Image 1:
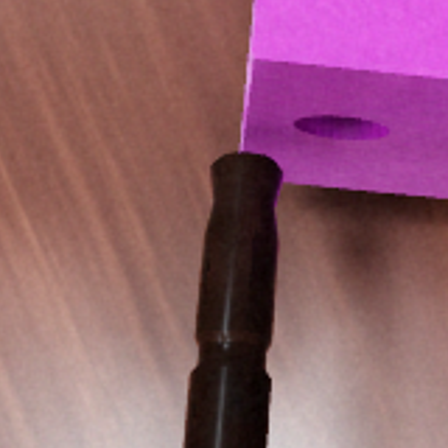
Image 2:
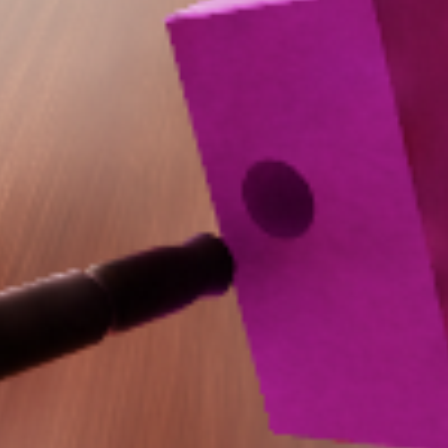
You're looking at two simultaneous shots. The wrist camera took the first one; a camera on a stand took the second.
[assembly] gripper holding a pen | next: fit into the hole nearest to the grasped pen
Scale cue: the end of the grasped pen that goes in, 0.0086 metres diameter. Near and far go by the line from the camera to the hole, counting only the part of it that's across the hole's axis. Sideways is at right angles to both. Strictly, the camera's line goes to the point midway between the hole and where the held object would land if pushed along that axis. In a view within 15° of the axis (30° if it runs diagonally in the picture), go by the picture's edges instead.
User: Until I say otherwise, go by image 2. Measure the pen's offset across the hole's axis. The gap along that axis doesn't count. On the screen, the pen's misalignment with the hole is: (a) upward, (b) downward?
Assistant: (b) downward
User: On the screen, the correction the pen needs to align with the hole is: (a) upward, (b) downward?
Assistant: (a) upward
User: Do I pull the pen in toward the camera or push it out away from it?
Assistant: Pull it in toward the camera, 11.5 mm.
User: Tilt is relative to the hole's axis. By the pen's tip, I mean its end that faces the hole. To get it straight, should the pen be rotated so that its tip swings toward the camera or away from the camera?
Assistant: Toward the camera
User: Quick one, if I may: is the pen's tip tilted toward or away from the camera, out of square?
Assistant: Away
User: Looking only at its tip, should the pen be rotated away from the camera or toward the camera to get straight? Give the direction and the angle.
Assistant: Toward the camera, 5°
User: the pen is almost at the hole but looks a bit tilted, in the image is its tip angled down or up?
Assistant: its tip is angled down.
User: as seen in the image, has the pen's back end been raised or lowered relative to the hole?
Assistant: it's been raised.
